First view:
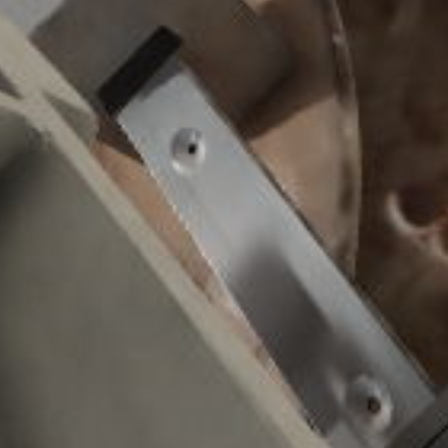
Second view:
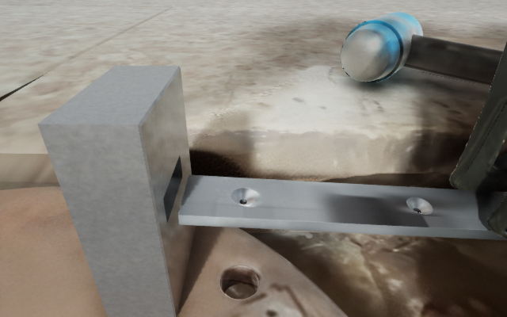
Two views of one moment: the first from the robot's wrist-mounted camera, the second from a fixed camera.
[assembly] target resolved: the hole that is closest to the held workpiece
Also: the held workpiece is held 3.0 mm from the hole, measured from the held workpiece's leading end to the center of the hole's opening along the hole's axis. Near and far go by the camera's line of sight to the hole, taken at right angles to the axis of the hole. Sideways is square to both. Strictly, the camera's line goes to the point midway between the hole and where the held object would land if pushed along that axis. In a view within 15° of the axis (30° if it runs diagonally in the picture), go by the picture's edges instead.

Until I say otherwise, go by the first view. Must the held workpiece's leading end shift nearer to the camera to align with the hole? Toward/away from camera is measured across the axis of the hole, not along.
Yes
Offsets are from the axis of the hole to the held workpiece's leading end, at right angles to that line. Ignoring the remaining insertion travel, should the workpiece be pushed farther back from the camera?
No.
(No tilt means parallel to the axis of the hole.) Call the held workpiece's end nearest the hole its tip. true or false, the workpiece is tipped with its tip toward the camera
true
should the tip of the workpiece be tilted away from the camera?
yes
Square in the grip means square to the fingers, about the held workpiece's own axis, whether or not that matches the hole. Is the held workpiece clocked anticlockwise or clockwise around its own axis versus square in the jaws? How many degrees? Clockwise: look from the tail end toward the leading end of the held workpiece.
Anticlockwise, 2.9 degrees
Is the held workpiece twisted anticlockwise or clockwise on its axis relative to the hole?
Anticlockwise
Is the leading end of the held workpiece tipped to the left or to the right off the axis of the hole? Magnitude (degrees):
Left, 1.2 degrees
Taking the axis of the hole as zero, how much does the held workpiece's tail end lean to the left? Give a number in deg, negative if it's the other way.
-1.2
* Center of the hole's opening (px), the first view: (136, 71)
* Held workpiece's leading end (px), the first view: (149, 88)
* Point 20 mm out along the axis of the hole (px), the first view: (172, 125)
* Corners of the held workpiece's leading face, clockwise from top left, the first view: (172, 53), (182, 59), (126, 122), (115, 117)
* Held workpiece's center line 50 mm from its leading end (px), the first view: (263, 249)
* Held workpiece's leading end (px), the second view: (183, 198)
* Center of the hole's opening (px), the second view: (174, 186)
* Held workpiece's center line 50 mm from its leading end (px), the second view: (324, 205)
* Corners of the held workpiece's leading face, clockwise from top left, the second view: (188, 174), (188, 183), (178, 225), (177, 215)
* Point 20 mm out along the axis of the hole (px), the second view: (231, 186)
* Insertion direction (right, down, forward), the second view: [-1.00, -0.01, -0.01]
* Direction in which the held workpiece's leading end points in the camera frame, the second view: [-1.00, -0.06, -0.04]
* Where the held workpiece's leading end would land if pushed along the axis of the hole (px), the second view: (175, 198)
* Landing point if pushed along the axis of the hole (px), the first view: (143, 80)
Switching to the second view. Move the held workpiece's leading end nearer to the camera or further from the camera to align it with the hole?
Nearer
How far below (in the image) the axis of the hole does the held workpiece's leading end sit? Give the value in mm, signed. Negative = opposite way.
4.1
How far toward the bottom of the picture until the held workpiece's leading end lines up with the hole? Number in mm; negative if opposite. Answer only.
-4.1
